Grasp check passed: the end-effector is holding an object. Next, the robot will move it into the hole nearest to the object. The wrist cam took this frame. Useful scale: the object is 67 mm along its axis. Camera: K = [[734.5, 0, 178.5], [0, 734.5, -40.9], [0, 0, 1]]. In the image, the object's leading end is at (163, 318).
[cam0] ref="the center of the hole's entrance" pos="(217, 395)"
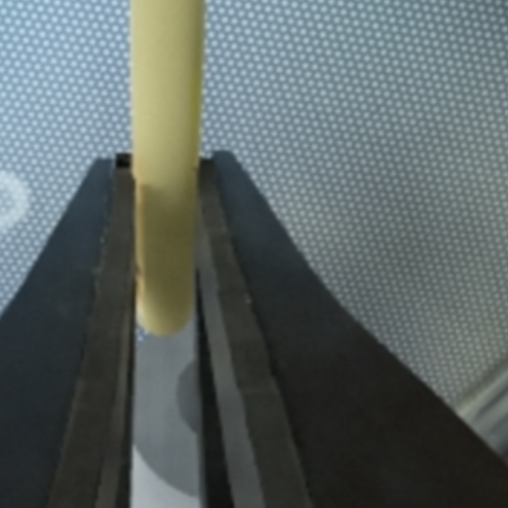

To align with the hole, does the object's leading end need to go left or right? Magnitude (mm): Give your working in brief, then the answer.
Leading end at (163, 318), hole at (217, 395)
Gap along the axis ≈ 19.5 mm
Pushed straight in, it lands at (162, 399)
Its miss has a component of 55.0 px left
Scale that way ≈ 6.59 px/mm
Offset = 55.0 / 6.59 = 8.3 mm
Answer: right, 8.3 mm
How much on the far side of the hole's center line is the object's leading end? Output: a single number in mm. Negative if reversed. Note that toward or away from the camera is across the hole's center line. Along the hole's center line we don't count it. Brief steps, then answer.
Leading end at (163, 318), hole at (217, 395)
Gap along the axis ≈ 19.5 mm
Pushed straight in, it lands at (162, 399)
Its miss has a component of 8.6 px toward the camera
Scale that way ≈ 6.63 px/mm
Offset = 8.6 / 6.63 = 1.3 mm
Answer: -1.3
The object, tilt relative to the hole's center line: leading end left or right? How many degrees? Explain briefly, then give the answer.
Leading end at (163, 318)
50 mm back along its center line: (167, 14)
If it were straight, that would be at (168, 17)
The difference has a component of 1.7 px left
At about 9.46 px/mm, that's 1.7 / 9.46 = 0.2 mm
Its back end leans asin(0.2 / 50) = 0° that way
Answer: 0°
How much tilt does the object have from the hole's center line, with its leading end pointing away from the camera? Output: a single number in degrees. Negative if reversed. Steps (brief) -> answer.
Leading end at (163, 318)
50 mm back along its center line: (167, 14)
If it were straight, that would be at (168, 17)
The difference has a component of 3.4 px away from the camera
At about 5.3 px/mm, that's 3.4 / 5.3 = 0.6 mm
Its back end leans asin(0.6 / 50) = 1° that way, so its leading end points toward the camera
Answer: -1
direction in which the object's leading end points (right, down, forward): [-0.02, 0.88, 0.48]
